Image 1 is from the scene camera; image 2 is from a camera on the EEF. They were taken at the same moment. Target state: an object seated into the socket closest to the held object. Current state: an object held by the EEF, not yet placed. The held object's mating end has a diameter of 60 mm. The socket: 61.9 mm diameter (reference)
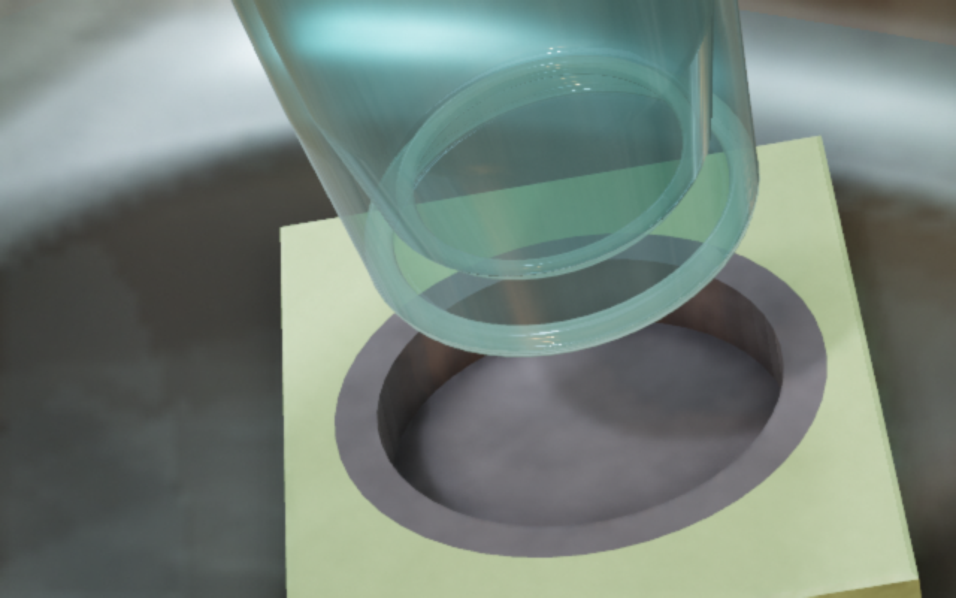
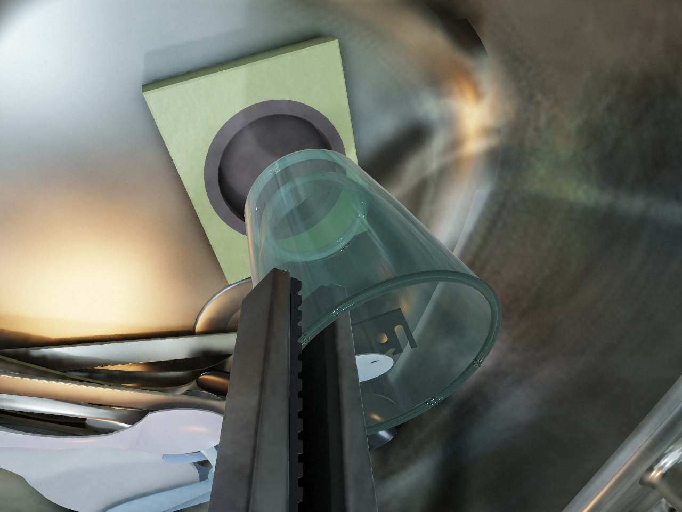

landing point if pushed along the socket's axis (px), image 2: [286, 180]
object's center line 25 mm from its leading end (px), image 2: [324, 238]
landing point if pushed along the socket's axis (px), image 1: [599, 398]
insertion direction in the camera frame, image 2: [-0.39, -0.50, 0.77]
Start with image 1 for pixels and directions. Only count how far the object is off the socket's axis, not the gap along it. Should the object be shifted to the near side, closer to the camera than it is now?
No
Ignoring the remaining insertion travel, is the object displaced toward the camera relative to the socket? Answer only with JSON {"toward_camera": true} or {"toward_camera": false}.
{"toward_camera": true}
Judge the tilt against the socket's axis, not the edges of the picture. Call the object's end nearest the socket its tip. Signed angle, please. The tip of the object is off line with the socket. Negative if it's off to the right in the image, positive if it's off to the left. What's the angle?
-5°
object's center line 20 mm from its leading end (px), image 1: [531, 115]
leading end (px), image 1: [563, 217]
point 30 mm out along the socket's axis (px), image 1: [547, 230]
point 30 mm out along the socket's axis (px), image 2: [297, 199]
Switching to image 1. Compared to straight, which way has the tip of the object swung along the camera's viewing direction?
Away from the camera
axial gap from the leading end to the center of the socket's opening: 34.4 mm
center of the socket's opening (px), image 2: [280, 176]
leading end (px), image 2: [308, 207]
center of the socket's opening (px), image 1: [578, 387]
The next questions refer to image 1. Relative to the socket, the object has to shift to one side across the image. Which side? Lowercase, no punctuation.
left
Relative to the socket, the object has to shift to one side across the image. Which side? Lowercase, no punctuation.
left
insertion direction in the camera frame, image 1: [0.17, 0.78, 0.61]
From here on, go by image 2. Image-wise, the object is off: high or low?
Low
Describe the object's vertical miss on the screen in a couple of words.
Too far down
